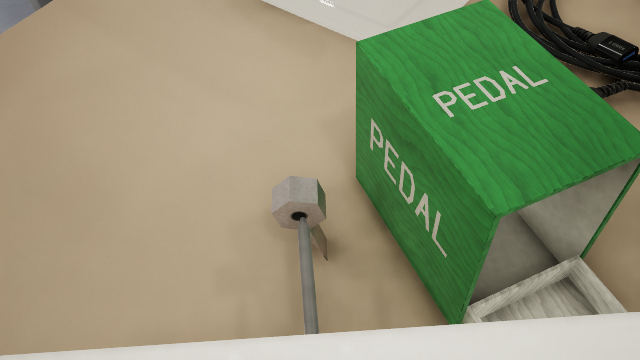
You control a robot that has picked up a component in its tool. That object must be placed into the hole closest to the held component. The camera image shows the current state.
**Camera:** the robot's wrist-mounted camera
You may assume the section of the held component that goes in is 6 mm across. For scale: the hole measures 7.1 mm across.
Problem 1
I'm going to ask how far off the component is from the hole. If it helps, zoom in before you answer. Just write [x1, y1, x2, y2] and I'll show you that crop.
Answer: [250, 190, 350, 290]
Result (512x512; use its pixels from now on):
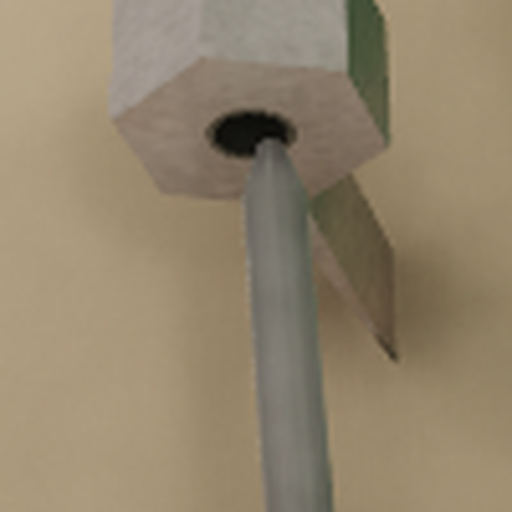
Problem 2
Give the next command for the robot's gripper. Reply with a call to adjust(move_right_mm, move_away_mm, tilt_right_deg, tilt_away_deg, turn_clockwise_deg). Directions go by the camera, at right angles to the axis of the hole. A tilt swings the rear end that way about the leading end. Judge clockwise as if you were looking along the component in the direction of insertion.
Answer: adjust(-1.7, 2.3, -3, 0, 0)
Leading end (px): [269, 143]
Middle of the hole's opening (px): [251, 134]
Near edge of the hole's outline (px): [251, 113]
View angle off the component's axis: 55 deg
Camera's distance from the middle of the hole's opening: 26.5 cm
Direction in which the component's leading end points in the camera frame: [-0.09, -0.78, 0.62]
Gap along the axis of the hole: 2.6 mm
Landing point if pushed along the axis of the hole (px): [269, 120]
